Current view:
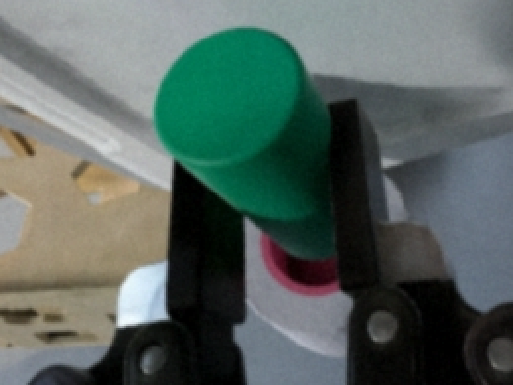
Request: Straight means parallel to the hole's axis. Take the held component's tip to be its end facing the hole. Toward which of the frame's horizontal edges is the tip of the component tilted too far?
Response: Toward the top edge
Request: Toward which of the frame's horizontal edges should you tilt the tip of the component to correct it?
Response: Toward the bottom edge
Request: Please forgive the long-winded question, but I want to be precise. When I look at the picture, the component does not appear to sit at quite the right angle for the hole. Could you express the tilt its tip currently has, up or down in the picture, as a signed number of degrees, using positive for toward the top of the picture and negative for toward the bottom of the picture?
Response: +2°
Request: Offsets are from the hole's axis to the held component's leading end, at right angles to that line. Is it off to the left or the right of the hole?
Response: right
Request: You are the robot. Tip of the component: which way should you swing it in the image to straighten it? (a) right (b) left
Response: b
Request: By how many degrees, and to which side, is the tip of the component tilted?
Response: 3° to the right
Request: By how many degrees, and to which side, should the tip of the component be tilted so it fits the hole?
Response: 3° to the left
